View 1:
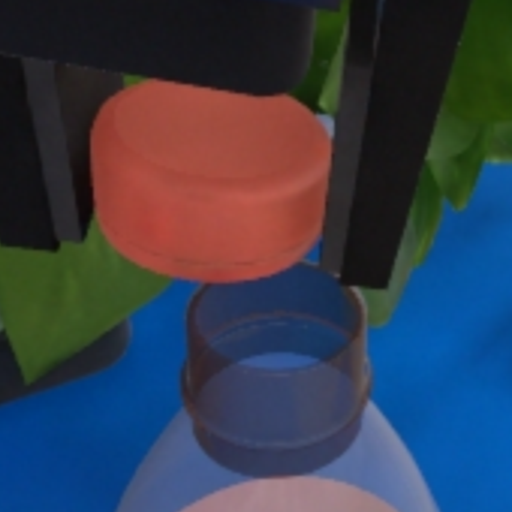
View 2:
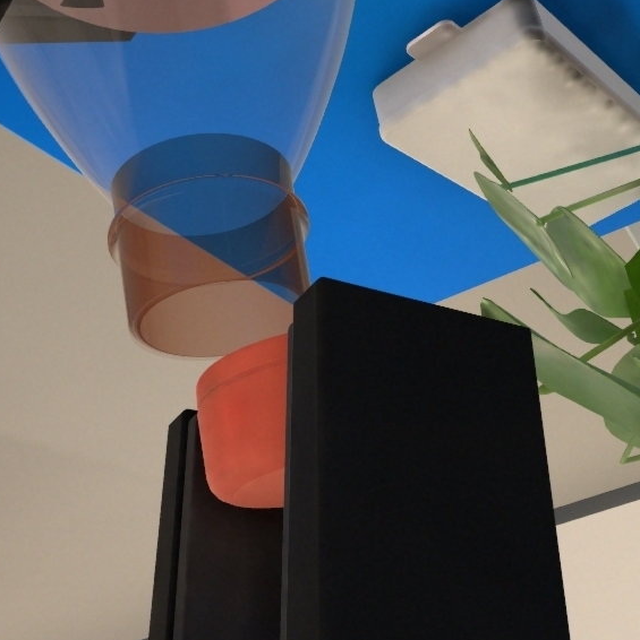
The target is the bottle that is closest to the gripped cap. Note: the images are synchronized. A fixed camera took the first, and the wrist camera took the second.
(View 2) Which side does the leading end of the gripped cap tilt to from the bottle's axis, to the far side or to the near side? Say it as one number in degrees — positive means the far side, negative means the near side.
-4.2
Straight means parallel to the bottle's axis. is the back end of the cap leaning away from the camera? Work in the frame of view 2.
yes
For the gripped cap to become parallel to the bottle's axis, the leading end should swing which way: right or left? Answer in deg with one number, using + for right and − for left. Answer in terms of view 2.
+0.7
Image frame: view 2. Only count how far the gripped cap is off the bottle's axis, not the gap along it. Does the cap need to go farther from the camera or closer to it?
Farther from the camera, by 5.2 mm.
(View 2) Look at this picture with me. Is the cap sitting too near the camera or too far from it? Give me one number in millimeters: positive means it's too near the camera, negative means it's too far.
+5.2 mm
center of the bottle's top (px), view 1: (278,312)
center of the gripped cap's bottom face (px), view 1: (214,216)
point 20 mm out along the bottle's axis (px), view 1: (279,202)
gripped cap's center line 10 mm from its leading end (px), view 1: (216,156)
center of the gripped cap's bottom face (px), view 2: (310,368)
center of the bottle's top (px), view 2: (223,321)
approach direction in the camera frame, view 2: [-0.21, -0.88, 0.43]
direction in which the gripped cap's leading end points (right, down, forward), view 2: [-0.22, -0.91, 0.36]
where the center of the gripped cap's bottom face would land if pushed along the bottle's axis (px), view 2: (296,292)
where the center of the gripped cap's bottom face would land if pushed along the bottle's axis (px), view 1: (217,276)
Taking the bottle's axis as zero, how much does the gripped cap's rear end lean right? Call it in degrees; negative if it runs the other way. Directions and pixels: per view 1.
+3.7
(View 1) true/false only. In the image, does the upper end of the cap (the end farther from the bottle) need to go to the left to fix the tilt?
true
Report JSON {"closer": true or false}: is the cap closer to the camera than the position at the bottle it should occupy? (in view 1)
{"closer": false}
